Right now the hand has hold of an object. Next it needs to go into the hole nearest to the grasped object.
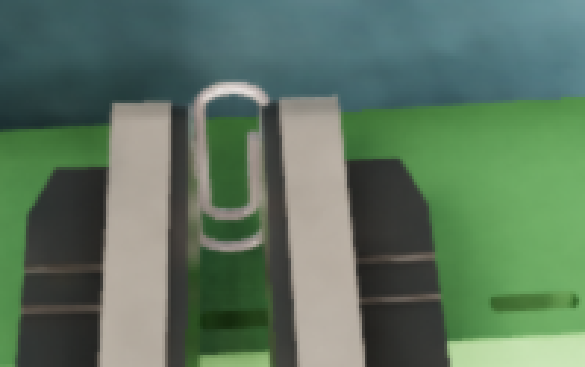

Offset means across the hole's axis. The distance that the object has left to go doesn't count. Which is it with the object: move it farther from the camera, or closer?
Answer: Move it closer to the camera, 5.0 mm.
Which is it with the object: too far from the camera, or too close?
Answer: Too far from the camera, 5.0 mm.
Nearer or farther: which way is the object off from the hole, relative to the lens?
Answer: Farther
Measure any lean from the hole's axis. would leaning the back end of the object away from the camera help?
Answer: yes
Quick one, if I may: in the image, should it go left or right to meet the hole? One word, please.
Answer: right
